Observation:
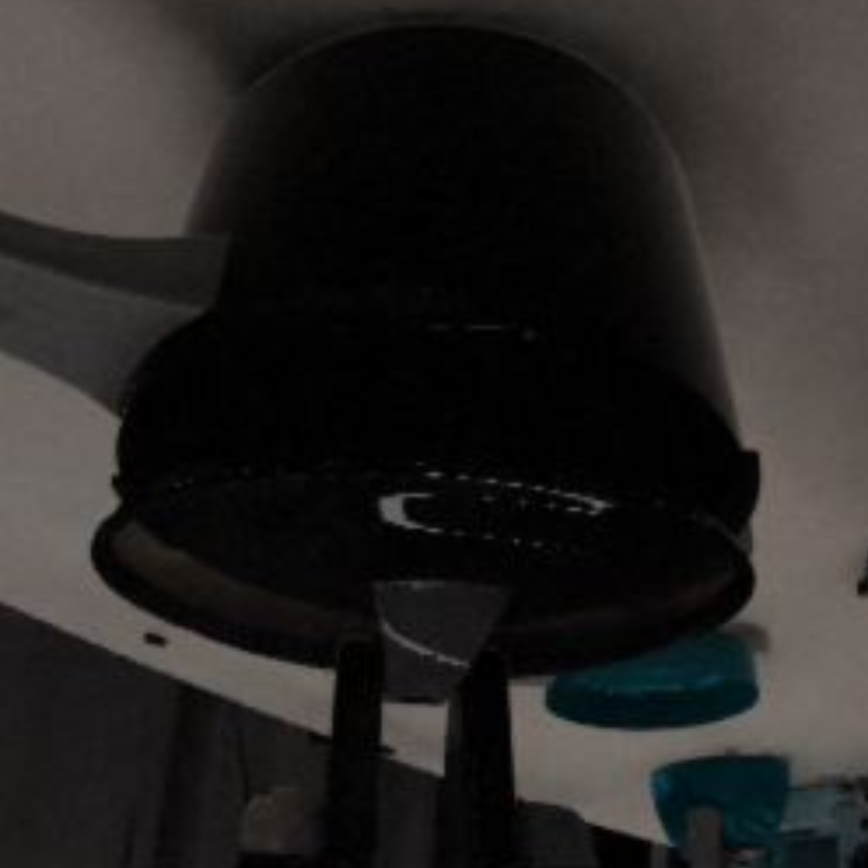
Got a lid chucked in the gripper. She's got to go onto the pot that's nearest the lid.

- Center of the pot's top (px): (428, 515)
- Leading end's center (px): (422, 579)
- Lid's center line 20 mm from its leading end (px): (416, 692)
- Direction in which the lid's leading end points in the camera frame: [0.06, -0.90, 0.42]
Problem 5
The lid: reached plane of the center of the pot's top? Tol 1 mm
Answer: No
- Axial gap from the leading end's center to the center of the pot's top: 0.0128 m
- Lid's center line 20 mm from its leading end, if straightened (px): (415, 690)
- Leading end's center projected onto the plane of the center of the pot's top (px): (426, 513)
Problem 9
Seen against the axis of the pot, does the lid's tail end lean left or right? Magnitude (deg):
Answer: 0°
